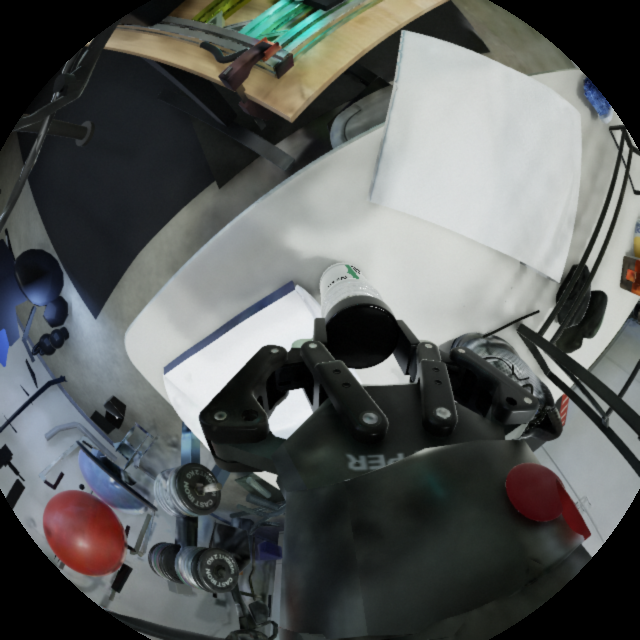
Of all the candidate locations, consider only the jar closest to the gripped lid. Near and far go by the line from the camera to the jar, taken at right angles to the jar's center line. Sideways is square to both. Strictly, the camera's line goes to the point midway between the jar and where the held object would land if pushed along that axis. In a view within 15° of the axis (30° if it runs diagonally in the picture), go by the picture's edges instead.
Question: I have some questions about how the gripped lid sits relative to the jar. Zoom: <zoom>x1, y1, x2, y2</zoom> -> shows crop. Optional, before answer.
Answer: <zoom>260, 240, 400, 380</zoom>
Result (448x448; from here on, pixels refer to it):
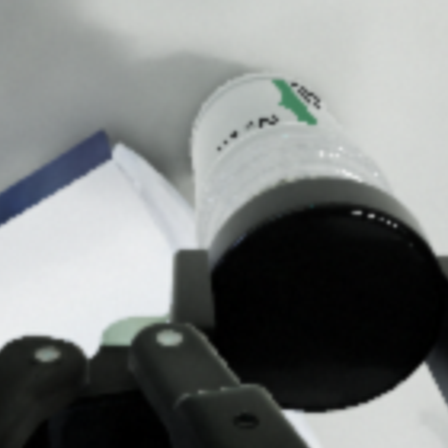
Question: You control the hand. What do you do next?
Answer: Swing the gripped lid's tail end 4° right and 6° towards the camera, pivoting on its leading end. Shift the gripped lid 4 mm towards the camera. Then push it straight on.
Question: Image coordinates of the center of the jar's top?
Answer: x=309, y=258
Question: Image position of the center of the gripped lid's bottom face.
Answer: x=318, y=284
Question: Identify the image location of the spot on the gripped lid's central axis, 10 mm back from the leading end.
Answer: x=324, y=310
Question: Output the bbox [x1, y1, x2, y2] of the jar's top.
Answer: [208, 161, 405, 346]
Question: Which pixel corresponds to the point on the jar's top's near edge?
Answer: x=273, y=168
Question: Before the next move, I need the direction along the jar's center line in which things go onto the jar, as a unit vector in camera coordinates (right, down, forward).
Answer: [-0.01, -0.38, 0.93]
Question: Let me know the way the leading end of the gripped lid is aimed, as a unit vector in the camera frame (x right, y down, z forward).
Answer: [0.02, -0.49, 0.87]
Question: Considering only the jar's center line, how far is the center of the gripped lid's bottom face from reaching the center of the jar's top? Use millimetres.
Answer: 4 mm
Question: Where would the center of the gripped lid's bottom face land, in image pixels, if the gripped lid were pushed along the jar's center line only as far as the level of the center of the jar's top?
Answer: x=315, y=276
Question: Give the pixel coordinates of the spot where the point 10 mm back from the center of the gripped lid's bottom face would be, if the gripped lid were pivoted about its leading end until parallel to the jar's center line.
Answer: x=326, y=305
